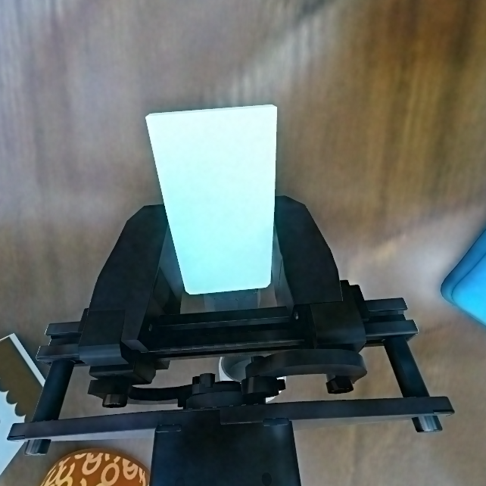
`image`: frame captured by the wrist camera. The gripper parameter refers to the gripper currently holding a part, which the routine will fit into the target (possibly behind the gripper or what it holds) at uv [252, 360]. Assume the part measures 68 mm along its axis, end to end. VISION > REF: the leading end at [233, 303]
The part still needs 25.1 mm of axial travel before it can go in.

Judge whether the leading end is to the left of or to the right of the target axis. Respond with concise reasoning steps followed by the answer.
Leading end at [233, 303], target at [252, 360]
Gap along the axis ≈ 25.1 mm
Pushed straight in, it lands at [237, 356]
Its miss has a component of 14.2 px to the left
Scale that way ≈ 2.4 px/mm
Offset = 14.2 / 2.4 = 5.9 mm
=> Left

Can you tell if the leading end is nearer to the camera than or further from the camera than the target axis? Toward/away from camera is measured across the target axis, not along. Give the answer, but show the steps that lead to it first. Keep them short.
Leading end at [233, 303], target at [252, 360]
Gap along the axis ≈ 25.1 mm
Pushed straight in, it lands at [237, 356]
Its miss has a component of 4.7 px further from the camera
Scale that way ≈ 1.63 px/mm
Offset = 4.7 / 1.63 = 2.9 mm
=> Further

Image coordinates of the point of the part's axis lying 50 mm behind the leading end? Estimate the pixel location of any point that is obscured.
[221, 173]

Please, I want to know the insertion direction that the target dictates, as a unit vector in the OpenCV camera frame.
[0.07, 0.96, 0.28]

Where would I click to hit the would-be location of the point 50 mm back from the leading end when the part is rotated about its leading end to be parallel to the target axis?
[223, 173]

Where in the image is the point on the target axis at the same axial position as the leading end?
[248, 305]
